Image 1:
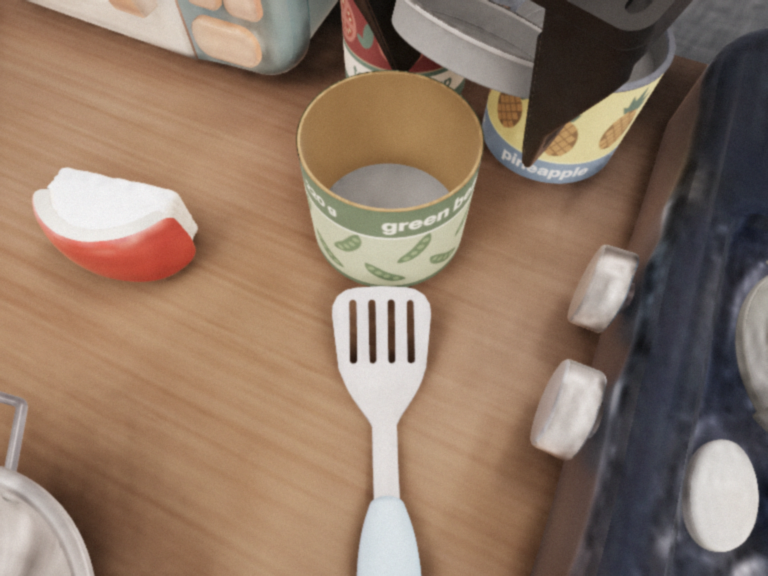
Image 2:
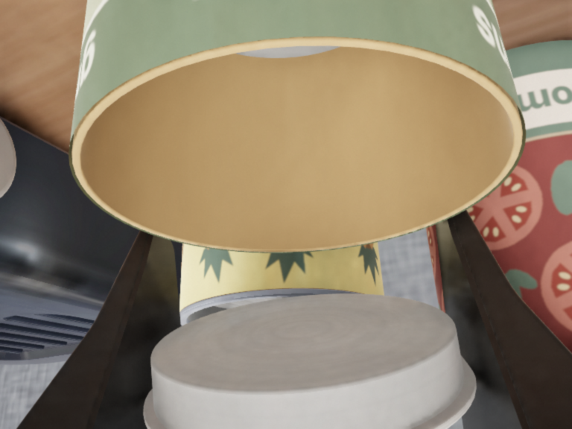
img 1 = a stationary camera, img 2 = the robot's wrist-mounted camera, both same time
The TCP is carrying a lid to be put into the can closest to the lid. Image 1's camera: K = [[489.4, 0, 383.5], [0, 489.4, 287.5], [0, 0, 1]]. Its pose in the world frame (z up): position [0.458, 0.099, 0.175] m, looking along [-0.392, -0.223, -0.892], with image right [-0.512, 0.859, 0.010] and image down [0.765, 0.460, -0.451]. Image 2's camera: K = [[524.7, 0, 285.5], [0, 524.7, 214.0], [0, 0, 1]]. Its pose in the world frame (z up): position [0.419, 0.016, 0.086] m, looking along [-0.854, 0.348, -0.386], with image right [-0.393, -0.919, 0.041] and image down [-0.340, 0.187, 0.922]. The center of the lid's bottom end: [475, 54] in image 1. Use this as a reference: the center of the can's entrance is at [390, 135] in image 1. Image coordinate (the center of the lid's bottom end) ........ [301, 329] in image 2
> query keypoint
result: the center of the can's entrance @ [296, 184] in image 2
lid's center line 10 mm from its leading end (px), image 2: [306, 377]
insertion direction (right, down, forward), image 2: [-0.04, -0.92, 0.39]
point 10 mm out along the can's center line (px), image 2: [300, 248]
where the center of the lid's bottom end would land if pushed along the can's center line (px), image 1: [467, 90]
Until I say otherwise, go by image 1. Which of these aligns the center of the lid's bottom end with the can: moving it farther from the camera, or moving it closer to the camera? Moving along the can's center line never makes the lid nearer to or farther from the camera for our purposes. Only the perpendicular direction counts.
closer
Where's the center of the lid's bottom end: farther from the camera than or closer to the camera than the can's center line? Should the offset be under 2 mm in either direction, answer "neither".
farther
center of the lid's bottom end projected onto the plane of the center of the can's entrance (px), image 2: [297, 257]
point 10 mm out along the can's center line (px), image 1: [391, 112]
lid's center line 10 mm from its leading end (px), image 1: [489, 22]
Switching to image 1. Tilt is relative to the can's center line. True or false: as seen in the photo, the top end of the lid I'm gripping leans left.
False
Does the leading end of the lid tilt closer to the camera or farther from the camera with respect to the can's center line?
closer
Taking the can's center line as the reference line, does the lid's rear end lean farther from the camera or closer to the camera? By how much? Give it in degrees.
22 deg farther
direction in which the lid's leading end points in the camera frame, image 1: [-0.33, 0.69, 0.65]
